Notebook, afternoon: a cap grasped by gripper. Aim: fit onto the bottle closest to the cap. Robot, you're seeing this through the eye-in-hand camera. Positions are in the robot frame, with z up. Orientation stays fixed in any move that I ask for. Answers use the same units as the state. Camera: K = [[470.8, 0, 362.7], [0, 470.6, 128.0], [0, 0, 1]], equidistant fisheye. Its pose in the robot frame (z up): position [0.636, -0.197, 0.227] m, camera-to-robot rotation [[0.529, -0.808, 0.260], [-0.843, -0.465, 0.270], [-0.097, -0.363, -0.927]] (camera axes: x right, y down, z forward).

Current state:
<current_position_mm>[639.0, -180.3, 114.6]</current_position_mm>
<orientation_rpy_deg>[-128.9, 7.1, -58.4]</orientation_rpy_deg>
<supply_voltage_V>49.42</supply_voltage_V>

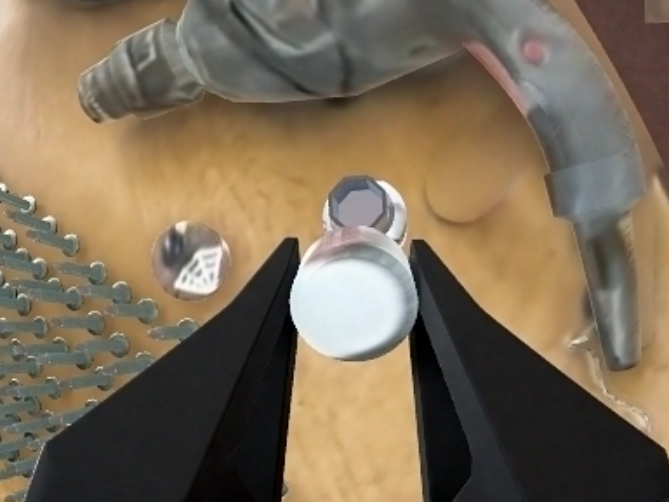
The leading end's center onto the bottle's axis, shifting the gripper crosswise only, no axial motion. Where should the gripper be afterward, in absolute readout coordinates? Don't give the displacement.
[661.2, -160.9, 114.6]
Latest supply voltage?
49.42 V
